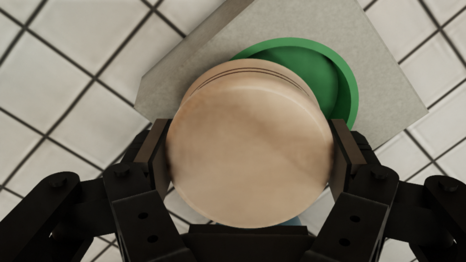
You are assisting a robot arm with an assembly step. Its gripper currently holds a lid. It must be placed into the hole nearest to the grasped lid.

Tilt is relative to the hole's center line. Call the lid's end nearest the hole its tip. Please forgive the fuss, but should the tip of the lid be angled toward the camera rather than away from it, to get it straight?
Yes
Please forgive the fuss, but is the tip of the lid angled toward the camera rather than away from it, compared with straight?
No
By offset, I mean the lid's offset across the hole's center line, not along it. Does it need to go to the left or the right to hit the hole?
right
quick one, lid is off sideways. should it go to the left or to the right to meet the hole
to the right
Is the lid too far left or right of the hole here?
left
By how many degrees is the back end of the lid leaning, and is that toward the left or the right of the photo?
5°, toward the left.
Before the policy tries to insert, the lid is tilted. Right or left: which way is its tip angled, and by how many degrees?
Right, 5 degrees
